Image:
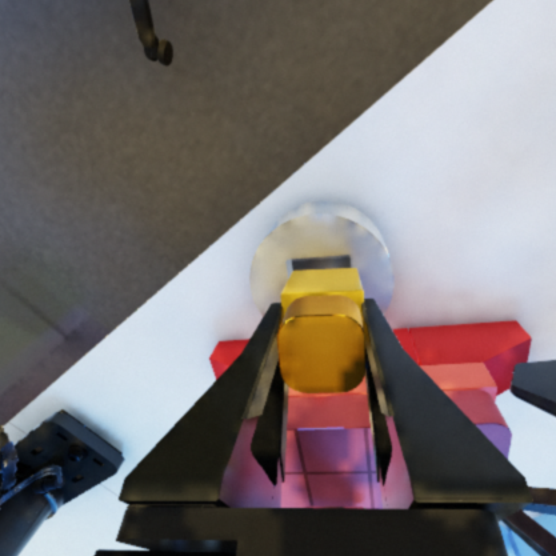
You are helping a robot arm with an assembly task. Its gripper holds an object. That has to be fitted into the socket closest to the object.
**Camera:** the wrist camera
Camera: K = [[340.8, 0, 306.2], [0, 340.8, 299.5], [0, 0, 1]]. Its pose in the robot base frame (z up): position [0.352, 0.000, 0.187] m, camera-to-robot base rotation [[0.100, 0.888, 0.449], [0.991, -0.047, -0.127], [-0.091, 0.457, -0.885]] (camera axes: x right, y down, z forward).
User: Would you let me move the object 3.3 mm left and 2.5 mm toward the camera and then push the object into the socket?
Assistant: Not yet. Tilt the object's rear end 9 degrees away from the camera, pivoting on its leading end. Twist it 2 degrees counterclockwise, as seen from its rear end. Then make that move, and guide it straight in.
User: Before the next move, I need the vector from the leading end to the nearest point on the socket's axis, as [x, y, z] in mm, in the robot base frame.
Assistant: [-3.0, -2.8, 0.0]
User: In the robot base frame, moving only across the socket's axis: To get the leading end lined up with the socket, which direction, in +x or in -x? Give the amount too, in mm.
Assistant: -x, 3.0 mm
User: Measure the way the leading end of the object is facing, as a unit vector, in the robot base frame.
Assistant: [0.16, -0.03, -0.99]
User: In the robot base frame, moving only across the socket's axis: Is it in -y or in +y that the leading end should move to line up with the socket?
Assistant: -y
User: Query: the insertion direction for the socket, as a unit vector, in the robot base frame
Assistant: [0.00, 0.00, -1.00]
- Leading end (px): [325, 300]
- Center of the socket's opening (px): [320, 286]
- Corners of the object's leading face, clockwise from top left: [291, 270], [357, 267], [358, 328], [296, 330]
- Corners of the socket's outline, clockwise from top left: [285, 259], [350, 254], [353, 312], [293, 315]
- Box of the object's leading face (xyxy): [291, 267, 358, 330]
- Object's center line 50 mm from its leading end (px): [322, 345]
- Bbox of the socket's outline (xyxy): [285, 254, 353, 315]
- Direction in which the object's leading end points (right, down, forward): [0.08, -0.31, 0.95]
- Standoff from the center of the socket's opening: 9.3 mm
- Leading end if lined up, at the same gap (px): [319, 294]
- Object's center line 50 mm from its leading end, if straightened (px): [319, 364]
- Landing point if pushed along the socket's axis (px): [326, 291]
